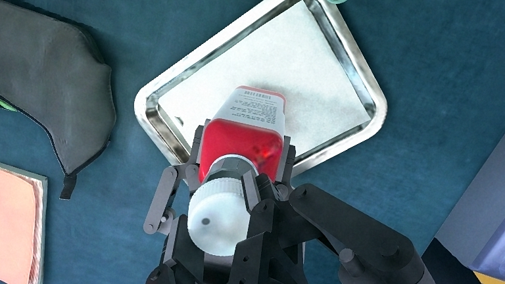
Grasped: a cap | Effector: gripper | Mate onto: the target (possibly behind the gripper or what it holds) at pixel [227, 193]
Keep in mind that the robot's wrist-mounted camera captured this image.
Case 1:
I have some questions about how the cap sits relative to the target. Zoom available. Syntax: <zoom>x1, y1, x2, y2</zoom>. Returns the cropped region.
<zoom>160, 130, 270, 240</zoom>
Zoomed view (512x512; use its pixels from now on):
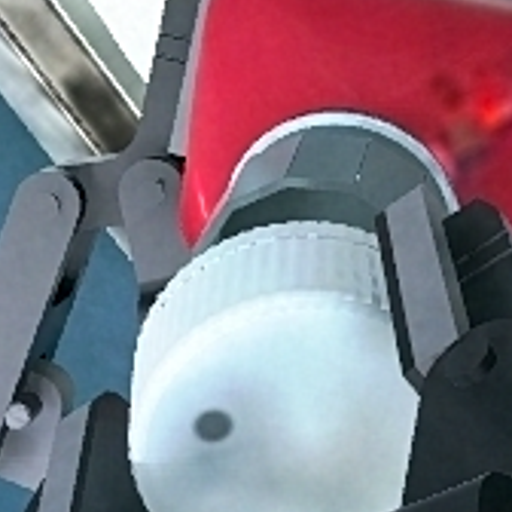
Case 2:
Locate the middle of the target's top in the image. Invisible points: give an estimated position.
[316, 296]
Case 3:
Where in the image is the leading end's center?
[300, 364]
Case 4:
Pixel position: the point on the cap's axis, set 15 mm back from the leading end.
[307, 436]
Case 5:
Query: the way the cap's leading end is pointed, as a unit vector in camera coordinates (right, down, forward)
[-0.13, -0.36, 0.92]
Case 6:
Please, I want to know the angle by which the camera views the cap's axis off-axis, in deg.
33 degrees
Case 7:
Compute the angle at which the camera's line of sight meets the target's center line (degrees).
33 degrees
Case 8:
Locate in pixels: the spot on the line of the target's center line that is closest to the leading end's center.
[296, 352]
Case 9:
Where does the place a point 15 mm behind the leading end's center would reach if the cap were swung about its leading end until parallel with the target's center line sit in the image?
[275, 437]
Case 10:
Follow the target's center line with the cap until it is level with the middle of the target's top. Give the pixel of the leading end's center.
[319, 308]
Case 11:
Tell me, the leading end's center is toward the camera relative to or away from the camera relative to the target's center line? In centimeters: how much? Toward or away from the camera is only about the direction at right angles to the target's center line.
away, 0.2 cm
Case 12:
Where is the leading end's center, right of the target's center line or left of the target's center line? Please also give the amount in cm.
right, 0.1 cm
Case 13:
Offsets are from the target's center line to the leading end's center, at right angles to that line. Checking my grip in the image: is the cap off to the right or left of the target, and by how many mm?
Right, 1 mm
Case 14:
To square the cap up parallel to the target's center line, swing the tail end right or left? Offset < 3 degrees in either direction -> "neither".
left
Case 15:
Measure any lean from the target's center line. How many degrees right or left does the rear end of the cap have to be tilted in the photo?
13° left.
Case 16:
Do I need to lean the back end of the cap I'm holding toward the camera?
No.
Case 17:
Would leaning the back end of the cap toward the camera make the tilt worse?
Yes
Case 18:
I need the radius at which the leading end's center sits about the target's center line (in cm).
0.2 cm
